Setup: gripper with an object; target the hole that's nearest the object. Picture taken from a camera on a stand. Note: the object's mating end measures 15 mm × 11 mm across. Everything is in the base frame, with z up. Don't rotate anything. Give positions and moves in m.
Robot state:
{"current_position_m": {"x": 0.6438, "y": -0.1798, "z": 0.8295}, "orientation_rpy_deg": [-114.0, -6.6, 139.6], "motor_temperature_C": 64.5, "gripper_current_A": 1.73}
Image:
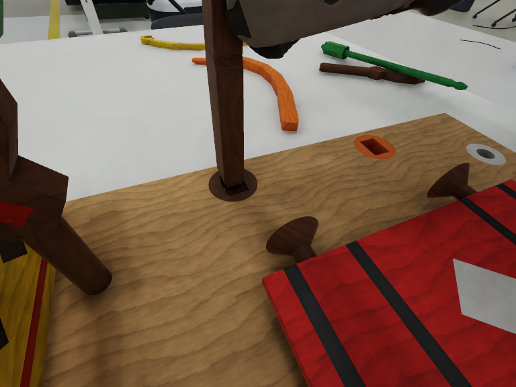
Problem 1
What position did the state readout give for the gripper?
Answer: {"x": 0.6438, "y": -0.1798, "z": 0.8295}
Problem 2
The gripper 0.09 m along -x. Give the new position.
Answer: {"x": 0.5538, "y": -0.1798, "z": 0.8295}
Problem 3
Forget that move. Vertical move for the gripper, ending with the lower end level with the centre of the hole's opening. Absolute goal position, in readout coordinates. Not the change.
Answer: {"x": 0.6438, "y": -0.1798, "z": 0.8272}
